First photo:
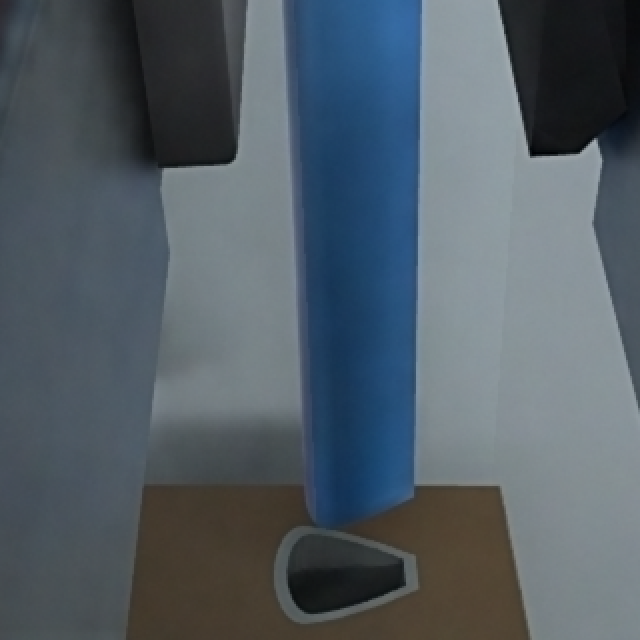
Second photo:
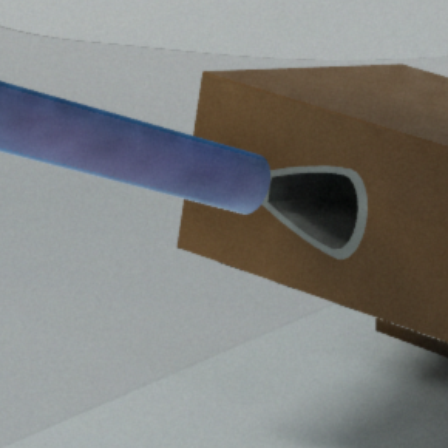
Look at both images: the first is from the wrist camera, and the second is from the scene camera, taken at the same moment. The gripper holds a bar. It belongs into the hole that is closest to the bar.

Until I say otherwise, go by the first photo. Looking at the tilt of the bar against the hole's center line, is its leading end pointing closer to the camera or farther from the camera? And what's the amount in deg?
14° farther

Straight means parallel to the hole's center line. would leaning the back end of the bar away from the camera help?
yes

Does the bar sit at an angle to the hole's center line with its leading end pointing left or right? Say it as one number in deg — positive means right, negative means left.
4

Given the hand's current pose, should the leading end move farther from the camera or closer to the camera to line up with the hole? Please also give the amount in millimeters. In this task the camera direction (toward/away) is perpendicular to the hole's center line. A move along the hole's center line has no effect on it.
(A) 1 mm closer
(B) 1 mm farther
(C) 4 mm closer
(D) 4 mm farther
D

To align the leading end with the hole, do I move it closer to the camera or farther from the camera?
Farther

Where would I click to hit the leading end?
(359, 488)

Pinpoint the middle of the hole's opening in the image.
(345, 572)

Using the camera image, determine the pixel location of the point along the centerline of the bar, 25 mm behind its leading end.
(356, 352)

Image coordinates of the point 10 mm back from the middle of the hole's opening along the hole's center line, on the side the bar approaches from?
(353, 505)

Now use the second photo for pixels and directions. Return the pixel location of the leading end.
(226, 176)

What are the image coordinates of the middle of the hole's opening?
(312, 203)

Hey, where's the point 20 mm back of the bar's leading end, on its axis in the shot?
(135, 152)

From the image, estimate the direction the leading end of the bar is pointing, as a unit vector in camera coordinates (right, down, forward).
[0.52, 0.15, 0.84]

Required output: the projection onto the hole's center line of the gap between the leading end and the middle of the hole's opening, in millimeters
17

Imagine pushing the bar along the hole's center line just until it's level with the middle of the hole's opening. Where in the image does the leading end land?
(319, 170)

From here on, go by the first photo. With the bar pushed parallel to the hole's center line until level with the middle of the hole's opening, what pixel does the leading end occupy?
(345, 610)
